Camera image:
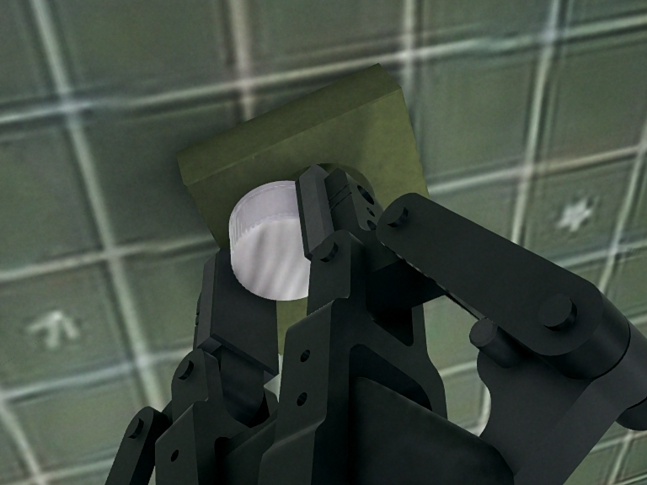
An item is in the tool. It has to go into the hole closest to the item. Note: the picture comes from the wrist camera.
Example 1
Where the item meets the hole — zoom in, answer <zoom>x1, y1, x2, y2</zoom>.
<zoom>100, 50, 440, 390</zoom>
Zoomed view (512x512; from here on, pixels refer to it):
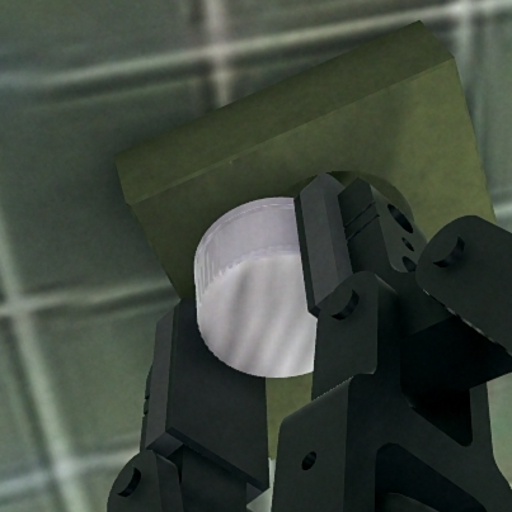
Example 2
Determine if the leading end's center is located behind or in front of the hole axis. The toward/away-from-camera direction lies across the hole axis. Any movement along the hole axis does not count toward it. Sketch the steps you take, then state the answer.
Leading end at (276, 264), hole at (331, 249)
Gap along the axis ≈ 2.7 mm
Pushed straight in, it lands at (272, 256)
Its miss has a component of 18.1 px toward the viewer
Scale that way ≈ 4.04 px/mm
Offset = 18.1 / 4.04 = 4.5 mm
Answer: In front
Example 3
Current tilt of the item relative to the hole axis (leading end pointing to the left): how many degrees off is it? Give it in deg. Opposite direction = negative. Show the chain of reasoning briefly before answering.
Leading end at (276, 264)
10 mm back along its center line: (281, 297)
If it were straight, that would be at (289, 294)
The difference has a component of 8.3 px to the left
At about 5.41 px/mm, that's 8.3 / 5.41 = 1.5 mm
Its tail end leans asin(1.5 / 10) = 9° that way, so its leading end points to the right
Answer: -9
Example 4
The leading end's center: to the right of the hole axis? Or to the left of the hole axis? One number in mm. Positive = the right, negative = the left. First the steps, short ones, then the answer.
Leading end at (276, 264), hole at (331, 249)
Gap along the axis ≈ 2.7 mm
Pushed straight in, it lands at (272, 256)
Its miss has a component of 55.9 px to the left
Scale that way ≈ 5.11 px/mm
Offset = 55.9 / 5.11 = 10.9 mm
Answer: -10.9
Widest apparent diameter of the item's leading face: 163 px
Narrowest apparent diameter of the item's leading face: 128 px
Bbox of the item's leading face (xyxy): [193, 196, 356, 325]
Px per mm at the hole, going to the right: 5.1
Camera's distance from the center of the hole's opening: 20.2 cm
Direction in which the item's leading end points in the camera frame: [-0.14, -0.63, 0.77]
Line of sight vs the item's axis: 38°
